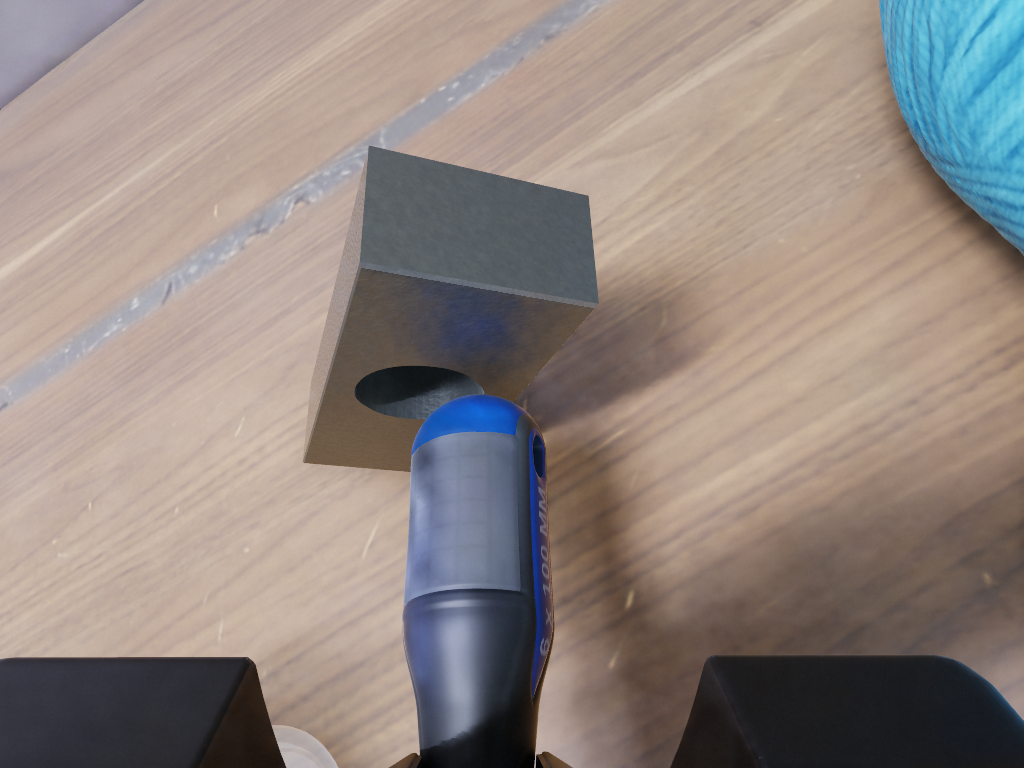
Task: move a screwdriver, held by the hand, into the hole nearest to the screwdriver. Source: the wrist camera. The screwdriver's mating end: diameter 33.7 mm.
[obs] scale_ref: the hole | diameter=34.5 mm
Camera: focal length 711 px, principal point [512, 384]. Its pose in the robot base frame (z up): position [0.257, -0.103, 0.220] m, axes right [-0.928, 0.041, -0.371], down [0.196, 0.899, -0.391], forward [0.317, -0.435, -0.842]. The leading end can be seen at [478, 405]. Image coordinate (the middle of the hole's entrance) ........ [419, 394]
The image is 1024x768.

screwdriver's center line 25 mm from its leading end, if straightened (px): [479, 497]
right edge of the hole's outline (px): [484, 395]

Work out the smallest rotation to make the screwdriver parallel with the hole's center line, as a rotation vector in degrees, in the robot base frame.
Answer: [-5, 0, -2]

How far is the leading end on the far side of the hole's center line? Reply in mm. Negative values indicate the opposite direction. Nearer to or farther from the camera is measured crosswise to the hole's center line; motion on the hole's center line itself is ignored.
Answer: -5.2

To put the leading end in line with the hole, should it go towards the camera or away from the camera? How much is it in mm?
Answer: 5.2 mm away
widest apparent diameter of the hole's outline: 129 px
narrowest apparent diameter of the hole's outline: 53 px
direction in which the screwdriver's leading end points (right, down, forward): [-0.03, -0.86, 0.51]

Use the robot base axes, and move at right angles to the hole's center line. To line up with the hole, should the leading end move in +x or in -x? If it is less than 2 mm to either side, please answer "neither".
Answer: +x
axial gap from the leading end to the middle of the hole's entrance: 5.3 mm
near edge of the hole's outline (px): [417, 365]

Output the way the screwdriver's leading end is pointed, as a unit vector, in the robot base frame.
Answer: [0.02, -1.00, -0.08]
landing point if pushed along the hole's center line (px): [478, 387]

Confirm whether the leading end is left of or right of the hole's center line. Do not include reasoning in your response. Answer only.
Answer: right

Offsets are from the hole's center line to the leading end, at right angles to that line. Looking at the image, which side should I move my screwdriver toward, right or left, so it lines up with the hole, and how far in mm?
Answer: Left, 15.7 mm

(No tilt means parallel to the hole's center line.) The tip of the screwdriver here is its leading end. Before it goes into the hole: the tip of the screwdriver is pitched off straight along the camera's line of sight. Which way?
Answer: Away from the lens

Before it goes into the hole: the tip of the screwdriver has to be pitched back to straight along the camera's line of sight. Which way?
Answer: Toward the lens
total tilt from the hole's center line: 5.2 degrees
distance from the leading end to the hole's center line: 16.5 mm
